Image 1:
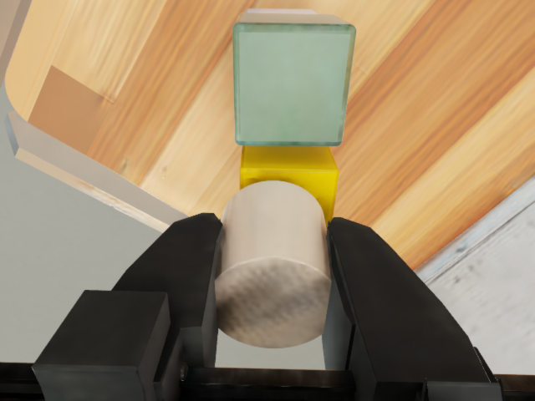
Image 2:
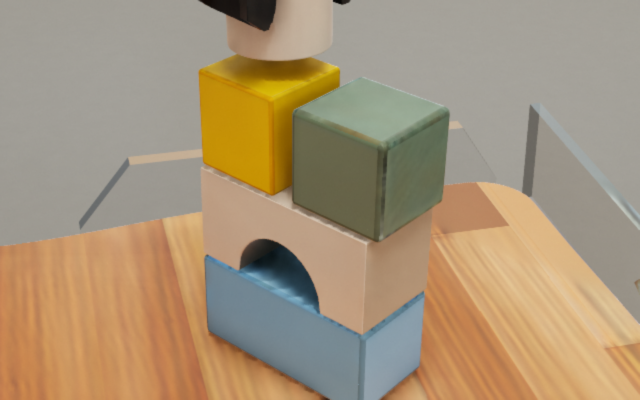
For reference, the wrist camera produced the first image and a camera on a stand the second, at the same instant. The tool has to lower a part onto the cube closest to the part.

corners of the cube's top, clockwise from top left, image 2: [196, 67], [268, 39], [342, 66], [271, 97]

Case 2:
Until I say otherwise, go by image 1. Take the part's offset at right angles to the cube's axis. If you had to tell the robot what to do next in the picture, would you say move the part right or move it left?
I'd say move it right.

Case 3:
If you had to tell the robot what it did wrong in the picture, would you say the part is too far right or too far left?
I'd say it's too far left.
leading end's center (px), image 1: [272, 223]
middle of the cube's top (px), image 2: [269, 67]
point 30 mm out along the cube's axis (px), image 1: [294, 285]
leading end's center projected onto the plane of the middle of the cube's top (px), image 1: [272, 212]
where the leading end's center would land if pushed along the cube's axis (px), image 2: [279, 62]
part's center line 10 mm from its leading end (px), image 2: [279, 7]
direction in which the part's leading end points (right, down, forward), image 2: [0.00, 0.89, 0.46]

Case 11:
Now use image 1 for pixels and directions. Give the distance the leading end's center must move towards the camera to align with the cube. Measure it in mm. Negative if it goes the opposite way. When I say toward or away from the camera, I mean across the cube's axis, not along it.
-0.4
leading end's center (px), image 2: [279, 43]
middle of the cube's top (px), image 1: [286, 212]
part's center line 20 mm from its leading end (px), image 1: [273, 274]

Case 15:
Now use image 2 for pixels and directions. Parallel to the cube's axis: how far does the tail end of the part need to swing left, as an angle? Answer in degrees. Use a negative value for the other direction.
-0.9

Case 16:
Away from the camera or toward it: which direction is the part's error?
Away from the camera.

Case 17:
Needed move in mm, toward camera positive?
3.1 mm
